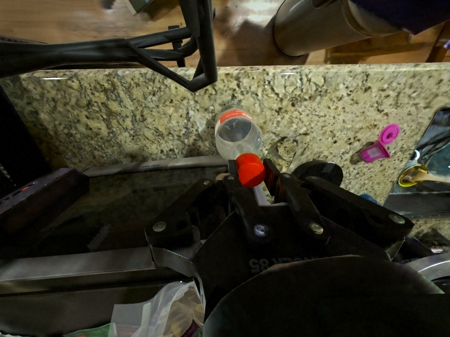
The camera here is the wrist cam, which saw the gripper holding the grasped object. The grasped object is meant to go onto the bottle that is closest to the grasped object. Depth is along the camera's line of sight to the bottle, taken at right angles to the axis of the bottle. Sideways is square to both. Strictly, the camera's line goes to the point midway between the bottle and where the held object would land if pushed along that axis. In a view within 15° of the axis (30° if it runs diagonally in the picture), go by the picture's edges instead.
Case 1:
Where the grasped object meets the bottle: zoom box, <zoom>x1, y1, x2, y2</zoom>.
<zoom>210, 100, 310, 200</zoom>
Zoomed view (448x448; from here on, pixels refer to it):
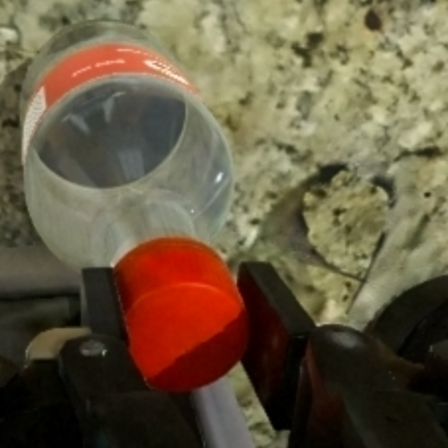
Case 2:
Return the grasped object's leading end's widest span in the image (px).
129 px
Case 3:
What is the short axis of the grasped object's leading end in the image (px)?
108 px
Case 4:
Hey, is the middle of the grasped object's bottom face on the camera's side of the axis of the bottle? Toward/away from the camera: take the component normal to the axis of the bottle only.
yes
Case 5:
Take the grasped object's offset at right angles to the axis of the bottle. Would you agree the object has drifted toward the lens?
Yes
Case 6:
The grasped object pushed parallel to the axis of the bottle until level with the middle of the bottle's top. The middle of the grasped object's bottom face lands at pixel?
(147, 234)
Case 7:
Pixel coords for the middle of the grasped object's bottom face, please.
(168, 294)
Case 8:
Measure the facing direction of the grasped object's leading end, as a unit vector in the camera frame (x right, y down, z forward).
[-0.04, -0.52, 0.86]
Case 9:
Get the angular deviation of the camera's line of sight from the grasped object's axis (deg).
32°
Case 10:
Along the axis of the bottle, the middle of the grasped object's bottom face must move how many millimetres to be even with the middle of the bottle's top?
34.6 mm
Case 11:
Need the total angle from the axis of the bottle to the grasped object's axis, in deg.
2°
